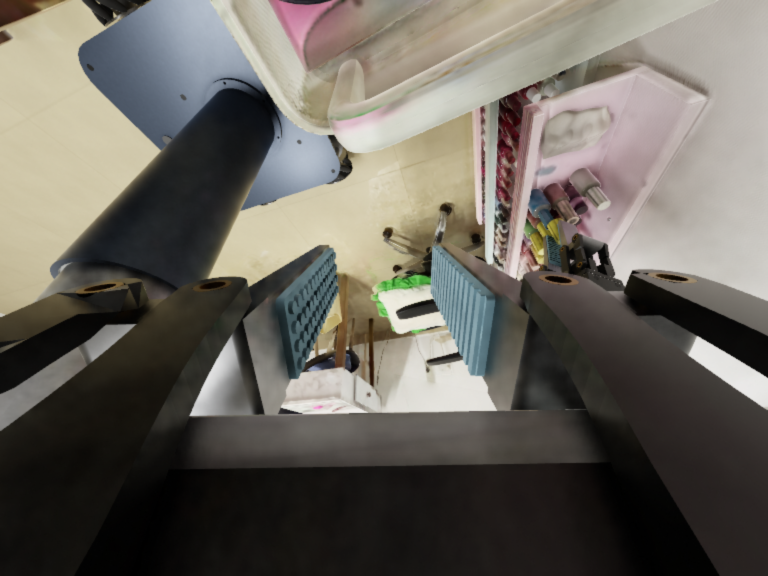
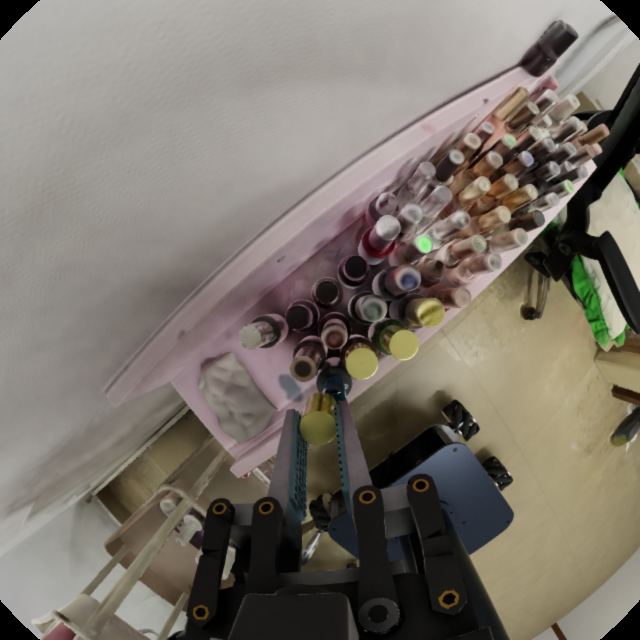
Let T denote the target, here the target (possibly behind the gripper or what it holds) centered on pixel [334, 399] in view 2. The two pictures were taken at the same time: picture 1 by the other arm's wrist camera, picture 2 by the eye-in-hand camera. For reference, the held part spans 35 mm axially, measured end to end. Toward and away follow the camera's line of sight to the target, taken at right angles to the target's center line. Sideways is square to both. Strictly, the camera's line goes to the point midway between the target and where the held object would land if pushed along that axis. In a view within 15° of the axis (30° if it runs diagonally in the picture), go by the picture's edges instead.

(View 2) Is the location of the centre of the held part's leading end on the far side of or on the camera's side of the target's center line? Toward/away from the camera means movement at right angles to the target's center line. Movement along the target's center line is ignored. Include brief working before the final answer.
View 2: leading end at [320, 407], target at [334, 399]
View 1: leading end at [554, 223], target at [550, 226]
Let g be the gap along the axis, d the offset away from view 2's camera, and s the offset to the right in view 2
s ≈ -8.0 mm
In view 2 it looks 5.7 mm out along the axis: 0.31 g + 0.95 d + 0.06 s = 5.7
In view 1 it looks -0.5 mm out along the axis: 0.78 g - 0.59 d + 0.2 s = -0.5
Solving: g = 5.1 mm, d = 4.8 mm
Answer: far side
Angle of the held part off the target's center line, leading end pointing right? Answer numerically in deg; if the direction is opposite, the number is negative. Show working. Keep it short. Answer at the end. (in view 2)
Leading end at [320, 407]
30 mm back along its center line: [318, 425]
If it were straight, that would be at [318, 425]
The difference has a component of 0.8 px right
At about 1.84 px/mm, that's 0.8 / 1.84 = 0.4 mm
Its rear end leans asin(0.4 / 30) = 1° that way, so its leading end points left
Answer: -1
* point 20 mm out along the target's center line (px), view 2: [333, 409]
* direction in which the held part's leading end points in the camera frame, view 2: [0.04, -0.03, 1.00]
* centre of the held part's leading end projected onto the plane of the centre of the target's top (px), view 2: [321, 405]
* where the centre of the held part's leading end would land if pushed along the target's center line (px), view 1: [553, 221]
